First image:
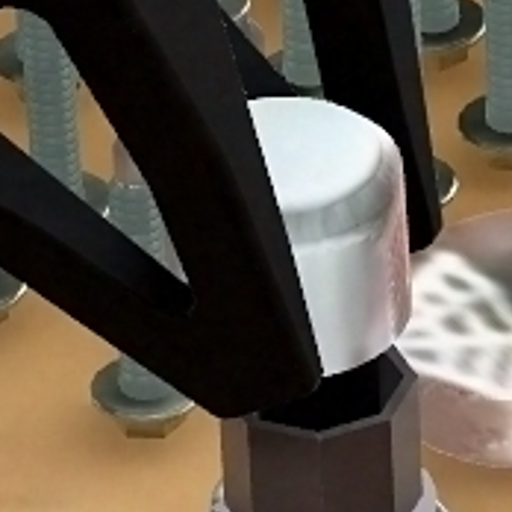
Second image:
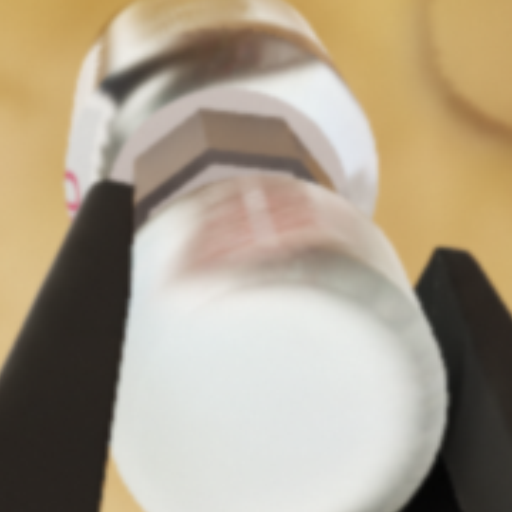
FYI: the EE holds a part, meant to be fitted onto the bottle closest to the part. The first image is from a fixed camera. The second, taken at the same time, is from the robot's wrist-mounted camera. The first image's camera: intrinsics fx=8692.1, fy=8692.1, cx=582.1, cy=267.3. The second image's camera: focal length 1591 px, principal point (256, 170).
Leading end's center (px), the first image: (288, 309)
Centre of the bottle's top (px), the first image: (317, 380)
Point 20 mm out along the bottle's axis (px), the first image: (310, 230)
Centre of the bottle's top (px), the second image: (239, 259)
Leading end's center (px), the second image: (257, 323)
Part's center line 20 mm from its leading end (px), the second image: (280, 417)
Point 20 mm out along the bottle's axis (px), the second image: (255, 337)
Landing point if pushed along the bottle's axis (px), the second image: (248, 285)
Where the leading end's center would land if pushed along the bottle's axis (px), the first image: (292, 382)
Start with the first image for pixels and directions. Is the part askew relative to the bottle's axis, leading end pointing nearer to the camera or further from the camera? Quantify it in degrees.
0°
